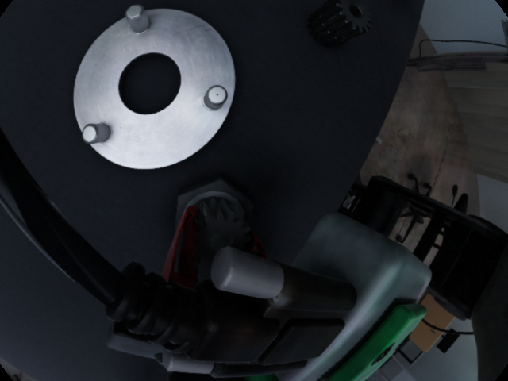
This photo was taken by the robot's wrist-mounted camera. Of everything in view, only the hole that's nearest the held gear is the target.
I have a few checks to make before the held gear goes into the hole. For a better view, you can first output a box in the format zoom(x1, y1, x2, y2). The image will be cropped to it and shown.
zoom(140, 160, 260, 280)
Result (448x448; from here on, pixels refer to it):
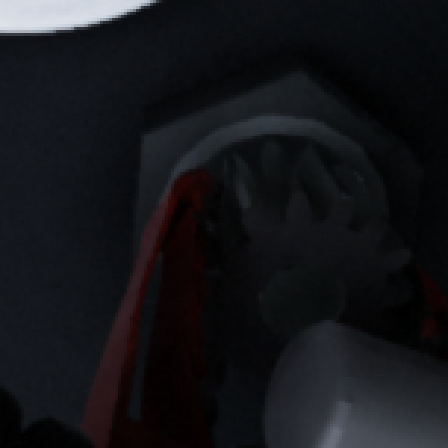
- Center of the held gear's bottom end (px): [275, 238]
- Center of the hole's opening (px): [274, 230]
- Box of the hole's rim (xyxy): [175, 134, 372, 317]
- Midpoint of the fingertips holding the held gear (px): [296, 240]
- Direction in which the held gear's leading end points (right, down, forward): [-0.35, -0.30, 0.89]
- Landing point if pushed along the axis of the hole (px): [270, 221]
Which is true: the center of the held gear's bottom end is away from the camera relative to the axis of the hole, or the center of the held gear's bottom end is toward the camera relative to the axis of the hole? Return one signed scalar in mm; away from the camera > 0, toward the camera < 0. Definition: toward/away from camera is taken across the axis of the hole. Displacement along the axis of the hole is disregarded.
-2.2
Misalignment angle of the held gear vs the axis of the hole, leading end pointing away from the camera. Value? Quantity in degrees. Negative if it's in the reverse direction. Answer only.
-3
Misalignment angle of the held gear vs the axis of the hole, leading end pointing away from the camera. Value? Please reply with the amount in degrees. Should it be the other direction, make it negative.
-3
